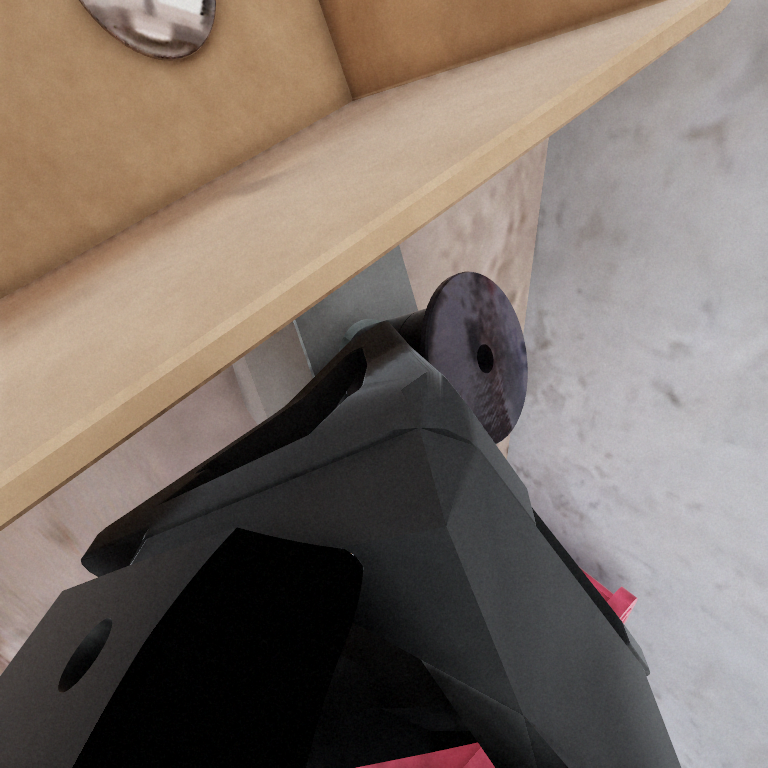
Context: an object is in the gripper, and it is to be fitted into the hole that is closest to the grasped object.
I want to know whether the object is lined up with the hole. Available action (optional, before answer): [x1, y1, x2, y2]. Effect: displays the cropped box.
[280, 210, 600, 530]
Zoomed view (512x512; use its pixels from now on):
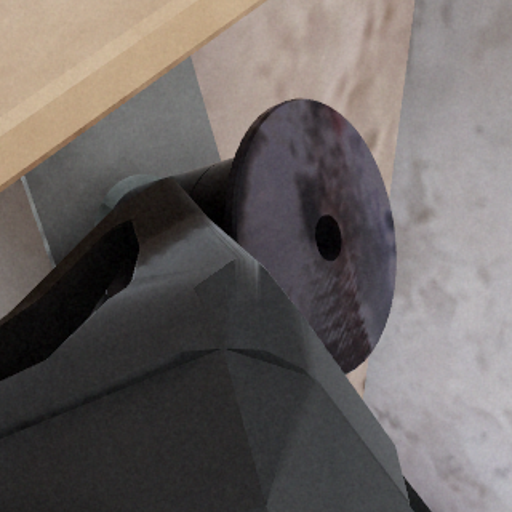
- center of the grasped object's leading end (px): [161, 261]
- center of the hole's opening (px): [155, 251]
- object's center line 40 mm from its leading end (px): [311, 240]
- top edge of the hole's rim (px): [140, 174]
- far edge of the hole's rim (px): [205, 242]
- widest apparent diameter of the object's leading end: 156 px
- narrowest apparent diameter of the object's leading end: 117 px
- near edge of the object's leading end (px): [98, 273]
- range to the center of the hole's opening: 14.1 cm
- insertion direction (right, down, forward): [-0.70, 0.11, 0.70]
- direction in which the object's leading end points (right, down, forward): [-0.66, 0.07, 0.74]
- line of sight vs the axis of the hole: 44.9°
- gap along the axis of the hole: 6.7 mm
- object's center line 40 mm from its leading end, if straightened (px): [317, 232]
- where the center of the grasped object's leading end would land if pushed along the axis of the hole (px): [141, 264]
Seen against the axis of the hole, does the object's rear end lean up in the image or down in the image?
down
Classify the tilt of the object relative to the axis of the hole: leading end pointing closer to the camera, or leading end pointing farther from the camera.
farther
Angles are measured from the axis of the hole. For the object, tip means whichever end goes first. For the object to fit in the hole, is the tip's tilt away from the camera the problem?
Yes
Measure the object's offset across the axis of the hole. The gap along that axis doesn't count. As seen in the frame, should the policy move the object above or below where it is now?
Above
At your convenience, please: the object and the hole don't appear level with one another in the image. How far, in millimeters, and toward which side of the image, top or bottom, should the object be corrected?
Toward the top, 2.4 mm
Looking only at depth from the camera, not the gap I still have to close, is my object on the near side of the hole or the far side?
It's on the near side.
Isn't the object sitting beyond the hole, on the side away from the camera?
No
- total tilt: 4.1°
